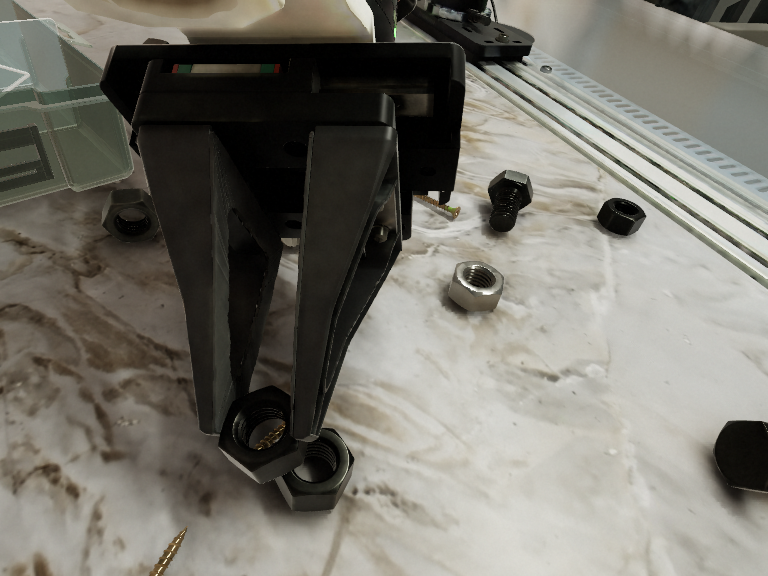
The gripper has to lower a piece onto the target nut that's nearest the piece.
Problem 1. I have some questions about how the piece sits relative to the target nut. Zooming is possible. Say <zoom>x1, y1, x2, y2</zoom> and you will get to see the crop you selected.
<zoom>150, 296, 430, 576</zoom>
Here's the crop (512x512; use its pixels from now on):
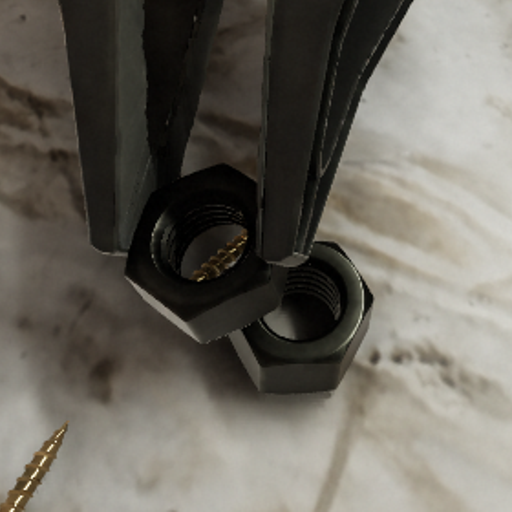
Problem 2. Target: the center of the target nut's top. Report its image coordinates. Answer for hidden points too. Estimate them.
(301, 297)
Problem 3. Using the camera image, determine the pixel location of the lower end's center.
(222, 265)
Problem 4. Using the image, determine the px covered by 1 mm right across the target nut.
6.3
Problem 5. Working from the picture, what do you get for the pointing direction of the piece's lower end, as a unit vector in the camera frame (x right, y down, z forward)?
[0.03, 0.63, 0.77]
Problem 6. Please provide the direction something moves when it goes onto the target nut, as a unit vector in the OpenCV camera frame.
[-0.13, 0.72, 0.68]
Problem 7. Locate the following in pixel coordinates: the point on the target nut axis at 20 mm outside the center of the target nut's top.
(306, 231)
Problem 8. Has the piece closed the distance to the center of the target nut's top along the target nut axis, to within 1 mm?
No
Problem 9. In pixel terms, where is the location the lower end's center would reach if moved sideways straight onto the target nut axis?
(303, 276)
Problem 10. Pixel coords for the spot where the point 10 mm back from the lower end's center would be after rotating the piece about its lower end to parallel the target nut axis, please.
(220, 231)
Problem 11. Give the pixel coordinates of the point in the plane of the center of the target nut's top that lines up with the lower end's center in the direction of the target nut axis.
(223, 286)
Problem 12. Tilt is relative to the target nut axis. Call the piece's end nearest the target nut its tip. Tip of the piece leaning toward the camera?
No
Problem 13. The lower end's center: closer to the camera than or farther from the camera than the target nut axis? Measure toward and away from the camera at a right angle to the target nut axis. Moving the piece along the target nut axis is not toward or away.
Farther
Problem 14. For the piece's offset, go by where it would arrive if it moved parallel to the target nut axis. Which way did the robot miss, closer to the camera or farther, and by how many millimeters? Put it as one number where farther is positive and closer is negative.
+2.5 mm
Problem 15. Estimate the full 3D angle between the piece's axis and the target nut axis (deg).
12°
